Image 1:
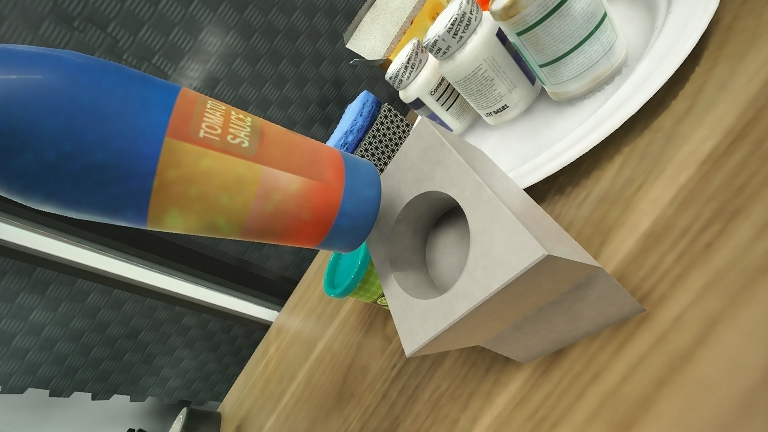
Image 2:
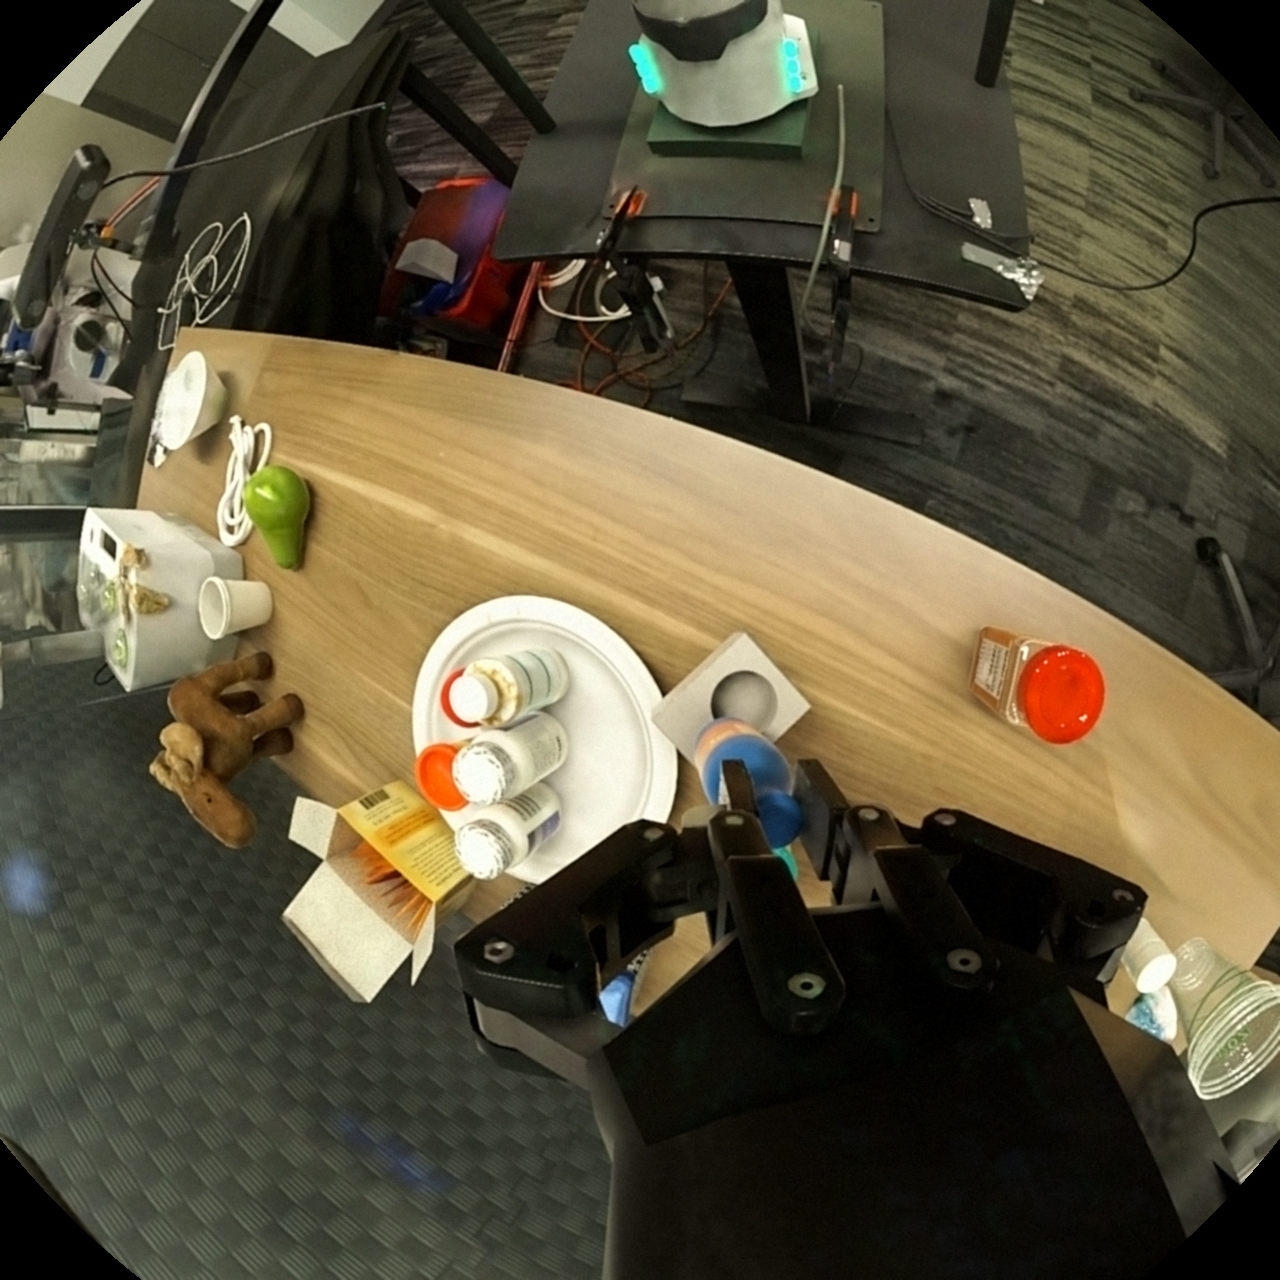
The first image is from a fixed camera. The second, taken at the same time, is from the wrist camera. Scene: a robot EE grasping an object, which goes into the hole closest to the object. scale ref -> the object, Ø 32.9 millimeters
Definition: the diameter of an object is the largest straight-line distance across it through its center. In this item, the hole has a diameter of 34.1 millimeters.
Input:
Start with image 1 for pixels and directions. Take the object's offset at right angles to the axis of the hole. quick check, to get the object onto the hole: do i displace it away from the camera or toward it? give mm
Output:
toward the camera, 21.2 mm
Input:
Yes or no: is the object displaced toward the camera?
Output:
No
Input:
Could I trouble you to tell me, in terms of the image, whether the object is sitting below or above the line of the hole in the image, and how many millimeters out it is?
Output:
Above, 7.0 mm
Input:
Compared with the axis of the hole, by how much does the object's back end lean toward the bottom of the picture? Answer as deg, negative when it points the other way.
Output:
0
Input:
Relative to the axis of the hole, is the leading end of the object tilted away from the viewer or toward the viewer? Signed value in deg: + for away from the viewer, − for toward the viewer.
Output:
+1
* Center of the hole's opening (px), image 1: [423, 243]
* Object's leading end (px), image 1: [354, 206]
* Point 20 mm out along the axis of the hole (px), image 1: [371, 233]
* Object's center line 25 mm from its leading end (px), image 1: [281, 188]
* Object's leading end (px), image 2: [728, 750]
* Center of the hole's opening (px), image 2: [744, 704]
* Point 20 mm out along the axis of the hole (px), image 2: [751, 709]
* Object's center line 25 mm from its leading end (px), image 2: [735, 762]
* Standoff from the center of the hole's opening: 14.8 mm
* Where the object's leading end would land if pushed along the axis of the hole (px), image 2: [724, 744]
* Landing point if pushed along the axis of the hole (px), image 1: [387, 214]
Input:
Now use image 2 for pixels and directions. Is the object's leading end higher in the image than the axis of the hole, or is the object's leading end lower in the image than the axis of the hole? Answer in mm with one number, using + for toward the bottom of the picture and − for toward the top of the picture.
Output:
+20.1
